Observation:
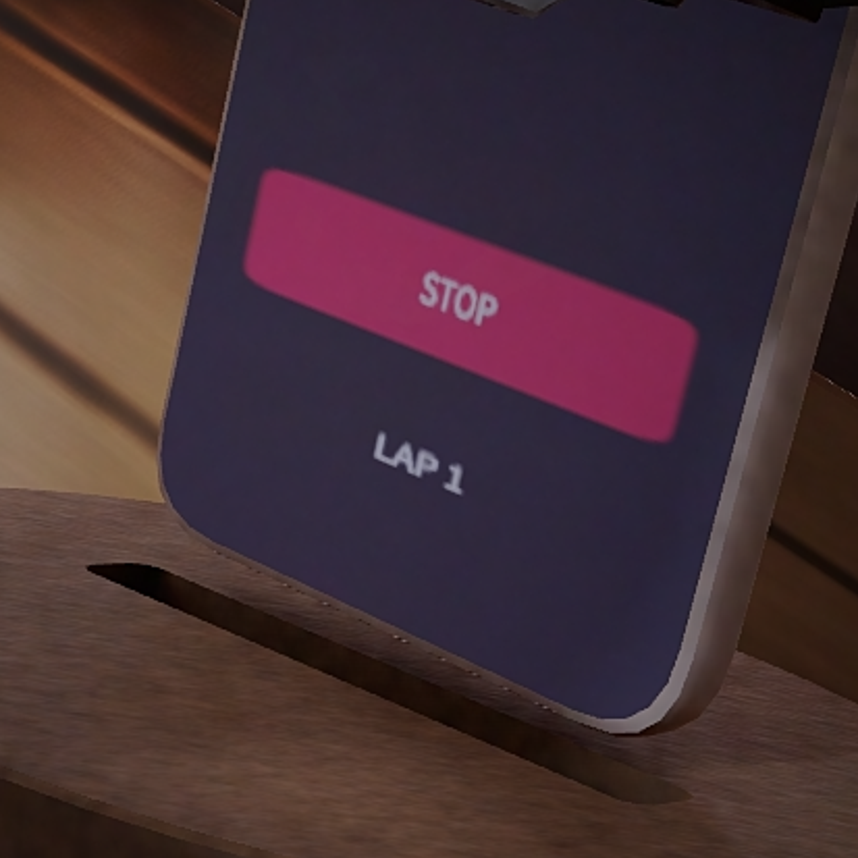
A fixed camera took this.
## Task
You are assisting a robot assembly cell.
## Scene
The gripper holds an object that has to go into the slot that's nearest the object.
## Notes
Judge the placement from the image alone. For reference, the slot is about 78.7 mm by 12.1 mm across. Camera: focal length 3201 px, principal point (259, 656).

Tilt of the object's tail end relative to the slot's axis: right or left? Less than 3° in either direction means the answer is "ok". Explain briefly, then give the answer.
Leading end at (407, 636)
50 mm back along its center line: (512, 189)
If it were straight, that would be at (515, 184)
The difference has a component of 2.1 px left
At about 9.6 px/mm, that's 2.1 / 9.6 = 0.2 mm
Its tail end leans asin(0.2 / 50) = 0° that way
So: ok

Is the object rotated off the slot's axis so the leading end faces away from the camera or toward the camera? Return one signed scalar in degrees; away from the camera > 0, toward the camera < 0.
5

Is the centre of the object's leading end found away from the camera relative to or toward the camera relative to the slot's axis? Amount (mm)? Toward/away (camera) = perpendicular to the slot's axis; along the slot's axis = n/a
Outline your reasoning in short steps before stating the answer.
Leading end at (407, 636), slot at (371, 674)
Gap along the axis ≈ 3.1 mm
Pushed straight in, it lands at (401, 663)
Its miss has a component of 17.6 px away from the camera
Scale that way ≈ 2.18 px/mm
Offset = 17.6 / 2.18 = 8.1 mm
So: Away, 8.1 mm

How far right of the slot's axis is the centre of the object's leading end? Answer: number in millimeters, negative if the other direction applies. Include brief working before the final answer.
Leading end at (407, 636), slot at (371, 674)
Gap along the axis ≈ 3.1 mm
Pushed straight in, it lands at (401, 663)
Its miss has a component of 26.2 px right
Scale that way ≈ 9.29 px/mm
Offset = 26.2 / 9.29 = 2.8 mm
So: 2.8
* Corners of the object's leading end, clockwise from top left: (172, 540), (221, 534), (664, 741), (618, 752)
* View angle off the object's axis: 72°
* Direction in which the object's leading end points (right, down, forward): [-0.20, 0.93, 0.32]
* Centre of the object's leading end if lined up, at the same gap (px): (378, 647)
